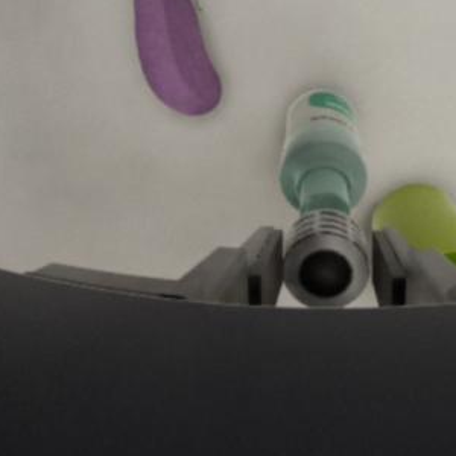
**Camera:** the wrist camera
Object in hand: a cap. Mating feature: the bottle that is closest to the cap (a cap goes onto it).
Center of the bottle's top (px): x=325, y=214
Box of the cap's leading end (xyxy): [285, 208, 366, 282]
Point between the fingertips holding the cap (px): x=327, y=255
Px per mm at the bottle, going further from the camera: 2.1
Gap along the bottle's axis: 30 mm
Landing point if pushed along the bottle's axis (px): x=324, y=203
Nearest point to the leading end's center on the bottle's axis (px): x=326, y=258
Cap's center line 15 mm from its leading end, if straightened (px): x=326, y=274
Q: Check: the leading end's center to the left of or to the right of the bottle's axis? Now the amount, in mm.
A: 0 mm
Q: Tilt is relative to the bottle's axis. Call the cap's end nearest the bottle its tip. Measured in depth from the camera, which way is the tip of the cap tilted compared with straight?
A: Away from the camera
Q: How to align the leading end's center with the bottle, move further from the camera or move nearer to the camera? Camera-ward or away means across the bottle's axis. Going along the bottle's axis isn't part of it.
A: Further
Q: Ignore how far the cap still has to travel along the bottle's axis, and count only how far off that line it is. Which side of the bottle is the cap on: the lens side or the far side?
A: the lens side
